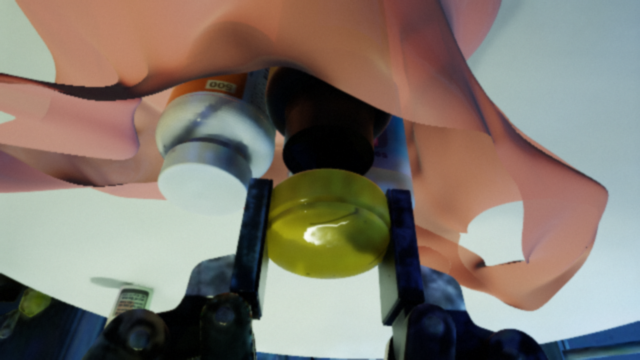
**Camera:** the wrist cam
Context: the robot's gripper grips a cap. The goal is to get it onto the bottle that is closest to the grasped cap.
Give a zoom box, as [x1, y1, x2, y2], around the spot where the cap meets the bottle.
[220, 110, 440, 330]
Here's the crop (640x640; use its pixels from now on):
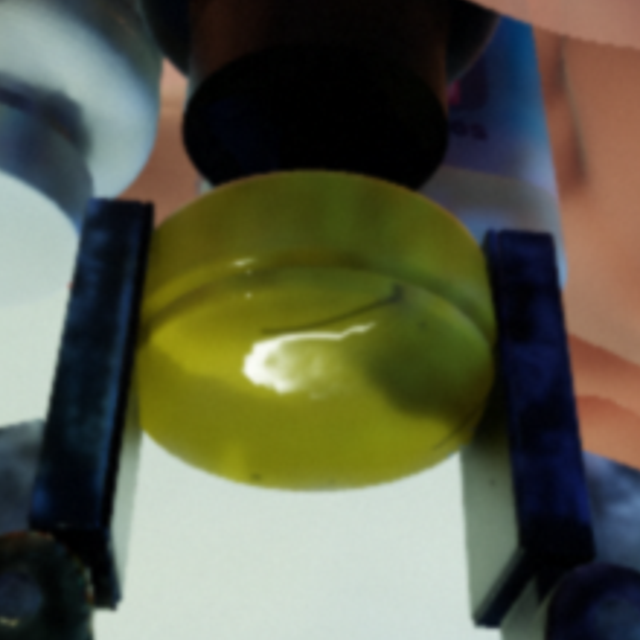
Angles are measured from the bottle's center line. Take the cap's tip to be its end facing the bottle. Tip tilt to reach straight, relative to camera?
5° toward the camera.
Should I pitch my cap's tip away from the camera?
No.
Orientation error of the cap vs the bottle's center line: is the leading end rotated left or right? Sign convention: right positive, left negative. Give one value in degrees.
-1
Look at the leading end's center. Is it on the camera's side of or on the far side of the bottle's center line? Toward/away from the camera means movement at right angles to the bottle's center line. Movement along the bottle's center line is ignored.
Far side
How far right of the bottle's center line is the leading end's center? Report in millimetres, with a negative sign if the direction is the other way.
0
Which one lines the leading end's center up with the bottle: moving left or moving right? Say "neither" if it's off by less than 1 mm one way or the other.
neither
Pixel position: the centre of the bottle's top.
[314, 139]
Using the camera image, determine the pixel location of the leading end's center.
[311, 293]
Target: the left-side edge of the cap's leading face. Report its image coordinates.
[135, 290]
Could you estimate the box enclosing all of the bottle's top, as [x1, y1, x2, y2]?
[182, 42, 448, 219]
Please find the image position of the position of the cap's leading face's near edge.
[315, 170]
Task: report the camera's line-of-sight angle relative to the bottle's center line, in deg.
49
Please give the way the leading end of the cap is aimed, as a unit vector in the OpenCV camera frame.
[0.02, -0.73, 0.68]
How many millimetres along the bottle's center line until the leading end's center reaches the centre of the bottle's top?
17 mm
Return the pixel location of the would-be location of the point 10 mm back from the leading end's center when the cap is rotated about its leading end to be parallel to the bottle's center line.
[308, 370]
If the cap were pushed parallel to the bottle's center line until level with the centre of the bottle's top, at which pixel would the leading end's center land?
[314, 176]
